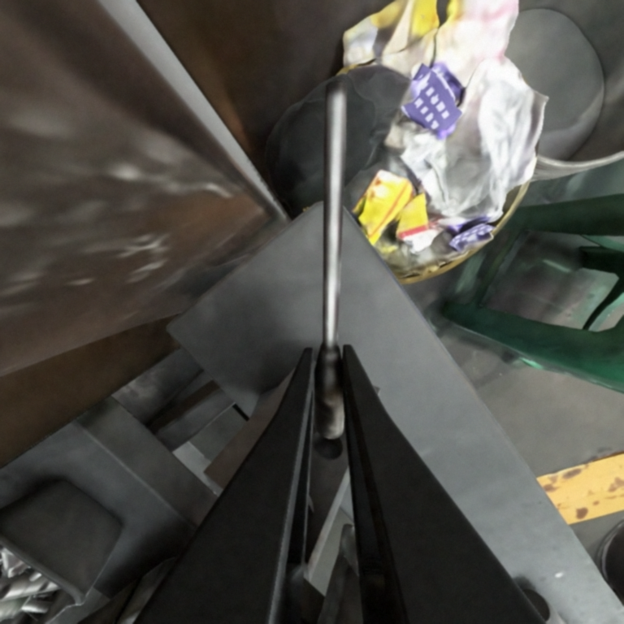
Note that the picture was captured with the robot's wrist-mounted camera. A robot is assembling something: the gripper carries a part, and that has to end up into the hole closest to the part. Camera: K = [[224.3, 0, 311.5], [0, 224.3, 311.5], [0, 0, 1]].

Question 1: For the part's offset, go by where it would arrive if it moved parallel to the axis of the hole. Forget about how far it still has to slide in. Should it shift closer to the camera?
Yes
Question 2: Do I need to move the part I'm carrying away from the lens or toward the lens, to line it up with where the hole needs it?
I need to move it toward the lens.
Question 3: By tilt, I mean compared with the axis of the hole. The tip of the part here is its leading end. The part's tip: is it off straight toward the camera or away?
Toward, by 5°.
